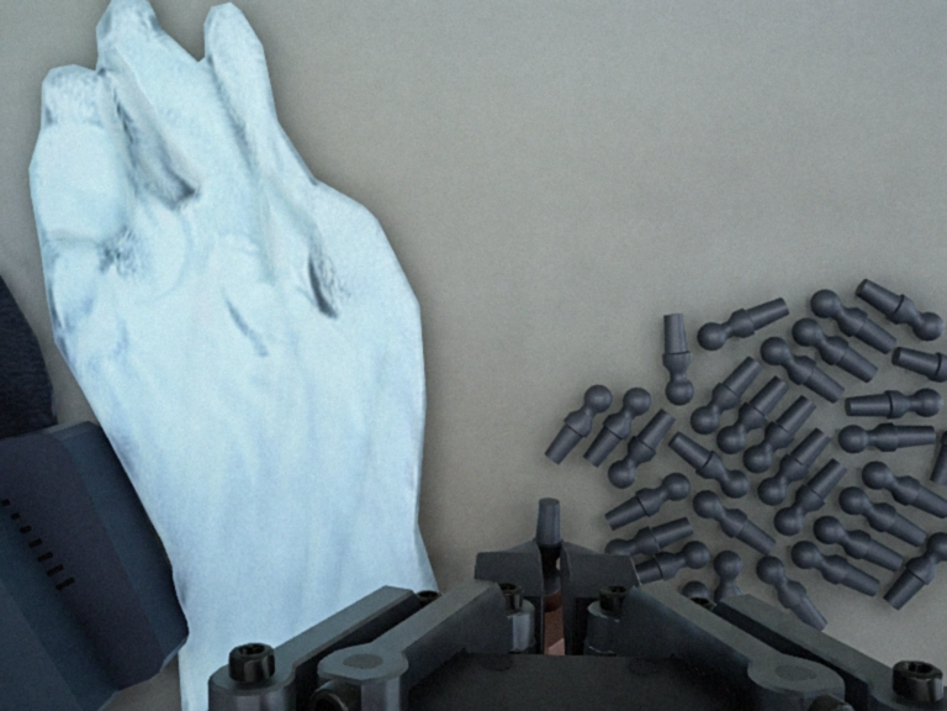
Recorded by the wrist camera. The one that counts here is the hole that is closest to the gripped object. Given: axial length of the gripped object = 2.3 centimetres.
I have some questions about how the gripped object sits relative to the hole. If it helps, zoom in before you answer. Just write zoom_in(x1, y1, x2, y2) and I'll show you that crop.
zoom_in(460, 460, 630, 630)
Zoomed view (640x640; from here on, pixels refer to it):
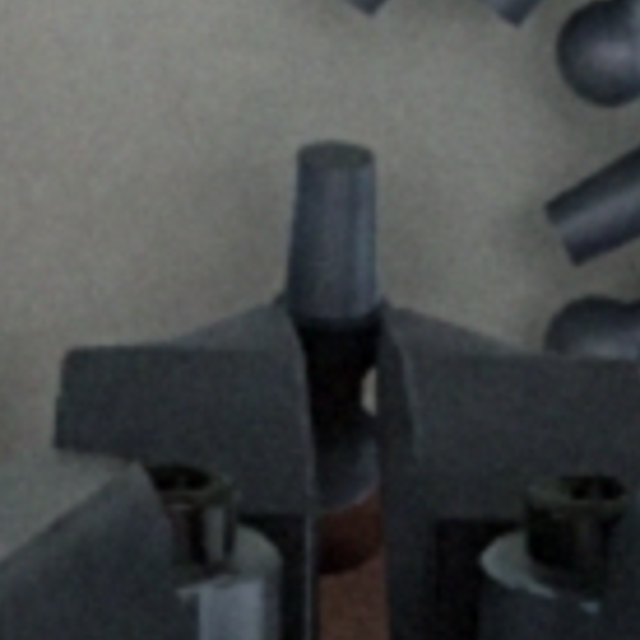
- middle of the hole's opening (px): (318, 529)
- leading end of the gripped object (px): (326, 505)
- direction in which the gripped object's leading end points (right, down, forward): [-0.01, 0.97, 0.23]
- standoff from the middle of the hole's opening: 0.3 mm
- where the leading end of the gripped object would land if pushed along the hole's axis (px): (325, 508)
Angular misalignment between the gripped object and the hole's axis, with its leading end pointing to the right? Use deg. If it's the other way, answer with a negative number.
1
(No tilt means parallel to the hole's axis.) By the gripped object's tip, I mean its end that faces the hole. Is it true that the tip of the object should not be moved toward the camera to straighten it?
Yes
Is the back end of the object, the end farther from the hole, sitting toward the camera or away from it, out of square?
Away from it
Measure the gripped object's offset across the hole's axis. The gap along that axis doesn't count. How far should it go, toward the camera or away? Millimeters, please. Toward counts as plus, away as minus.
+1.9 mm
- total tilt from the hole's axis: 14 degrees
